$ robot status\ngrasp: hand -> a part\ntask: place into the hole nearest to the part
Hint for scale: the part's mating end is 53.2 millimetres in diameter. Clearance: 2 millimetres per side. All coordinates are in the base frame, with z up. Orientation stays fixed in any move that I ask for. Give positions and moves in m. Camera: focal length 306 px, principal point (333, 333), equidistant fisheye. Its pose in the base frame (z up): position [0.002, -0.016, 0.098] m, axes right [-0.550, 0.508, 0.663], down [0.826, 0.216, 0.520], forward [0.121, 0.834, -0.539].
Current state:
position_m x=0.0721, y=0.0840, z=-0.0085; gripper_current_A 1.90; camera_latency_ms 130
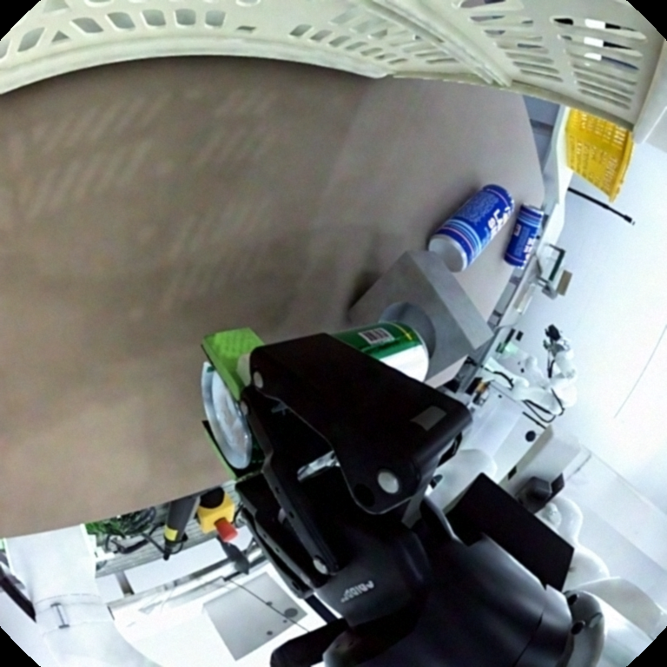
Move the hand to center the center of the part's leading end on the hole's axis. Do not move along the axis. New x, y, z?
x=0.0739, y=0.0850, z=-0.0256

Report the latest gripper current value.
1.90 A

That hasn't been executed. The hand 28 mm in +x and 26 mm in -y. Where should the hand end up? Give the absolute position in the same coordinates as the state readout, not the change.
x=0.1001, y=0.0580, z=-0.0085
